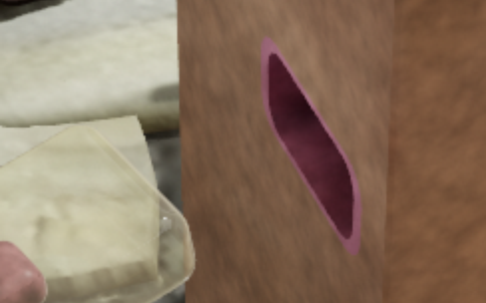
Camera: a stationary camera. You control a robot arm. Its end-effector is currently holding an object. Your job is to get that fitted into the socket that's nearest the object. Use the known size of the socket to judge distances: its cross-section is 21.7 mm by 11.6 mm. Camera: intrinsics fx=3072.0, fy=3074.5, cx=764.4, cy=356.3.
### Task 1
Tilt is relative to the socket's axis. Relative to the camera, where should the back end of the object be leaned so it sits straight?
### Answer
Away from the camera
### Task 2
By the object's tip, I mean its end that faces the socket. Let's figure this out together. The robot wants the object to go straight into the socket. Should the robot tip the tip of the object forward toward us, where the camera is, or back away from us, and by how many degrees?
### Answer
Forward toward us, 2 degrees.
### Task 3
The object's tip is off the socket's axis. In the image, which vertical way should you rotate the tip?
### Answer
Down
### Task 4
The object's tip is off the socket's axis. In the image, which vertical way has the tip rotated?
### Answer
Up
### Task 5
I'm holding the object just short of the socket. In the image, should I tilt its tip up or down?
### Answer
Down
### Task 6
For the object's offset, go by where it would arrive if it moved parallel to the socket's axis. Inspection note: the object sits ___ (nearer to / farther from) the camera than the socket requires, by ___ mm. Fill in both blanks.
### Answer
Nearer to, 3 mm
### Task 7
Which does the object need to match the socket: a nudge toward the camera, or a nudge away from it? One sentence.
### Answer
It needs a nudge away from the camera.
